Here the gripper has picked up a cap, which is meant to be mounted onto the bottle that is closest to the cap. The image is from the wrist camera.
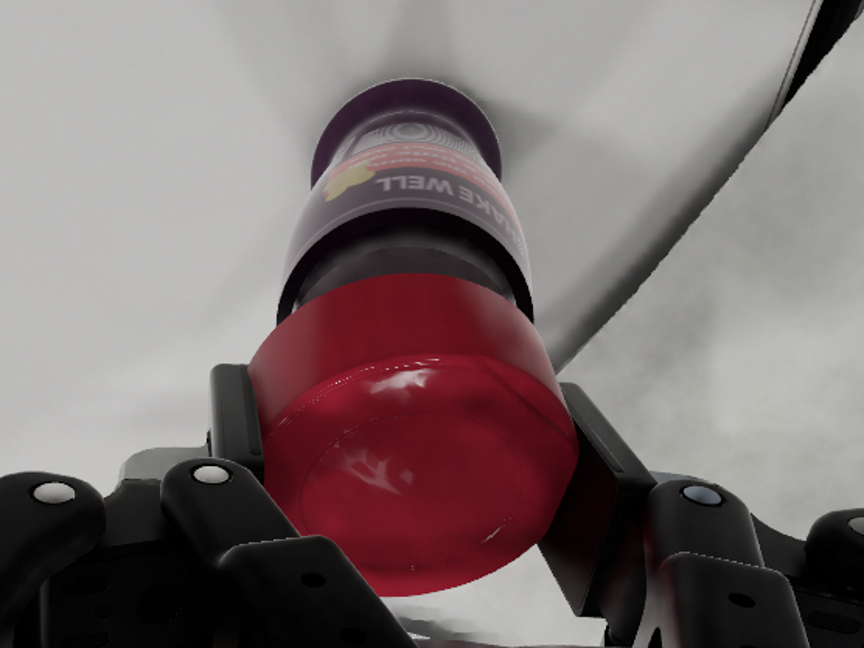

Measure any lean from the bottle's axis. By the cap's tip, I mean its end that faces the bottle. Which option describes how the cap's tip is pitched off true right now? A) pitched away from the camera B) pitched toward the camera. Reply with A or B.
B
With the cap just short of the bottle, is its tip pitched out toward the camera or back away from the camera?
Out toward the camera
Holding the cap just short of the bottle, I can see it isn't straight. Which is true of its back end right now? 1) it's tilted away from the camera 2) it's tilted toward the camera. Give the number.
1
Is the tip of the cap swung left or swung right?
It's swung left.
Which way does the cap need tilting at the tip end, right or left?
Right
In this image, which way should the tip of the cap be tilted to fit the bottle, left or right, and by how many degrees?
Right, 8 degrees
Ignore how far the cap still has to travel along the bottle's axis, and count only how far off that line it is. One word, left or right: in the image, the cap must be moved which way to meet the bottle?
right
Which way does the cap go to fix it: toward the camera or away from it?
Away from the camera, 2.7 mm.
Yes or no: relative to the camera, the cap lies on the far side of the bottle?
No
